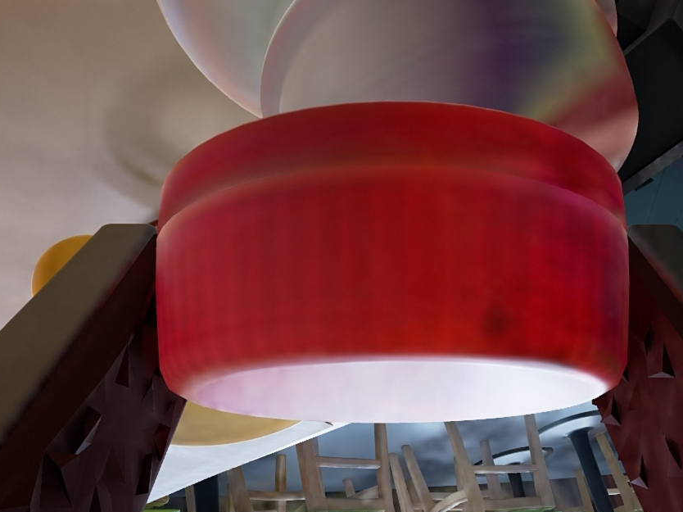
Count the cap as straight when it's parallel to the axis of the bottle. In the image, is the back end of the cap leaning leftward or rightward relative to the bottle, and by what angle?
Leftward, 13°
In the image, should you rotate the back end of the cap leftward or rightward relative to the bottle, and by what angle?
Rightward, 13°
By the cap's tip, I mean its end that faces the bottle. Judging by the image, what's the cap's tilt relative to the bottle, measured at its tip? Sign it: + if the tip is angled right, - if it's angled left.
13°
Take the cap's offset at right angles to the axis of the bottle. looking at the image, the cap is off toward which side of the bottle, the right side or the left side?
the left side
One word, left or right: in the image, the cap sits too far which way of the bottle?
left
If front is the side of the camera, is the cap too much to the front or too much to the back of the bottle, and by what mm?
Too much to the front, 7 mm.
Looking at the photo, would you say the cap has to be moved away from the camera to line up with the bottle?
Yes
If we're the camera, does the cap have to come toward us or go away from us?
away from us
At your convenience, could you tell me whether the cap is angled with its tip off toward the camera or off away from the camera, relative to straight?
Toward
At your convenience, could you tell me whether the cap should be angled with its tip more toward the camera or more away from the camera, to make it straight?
Away
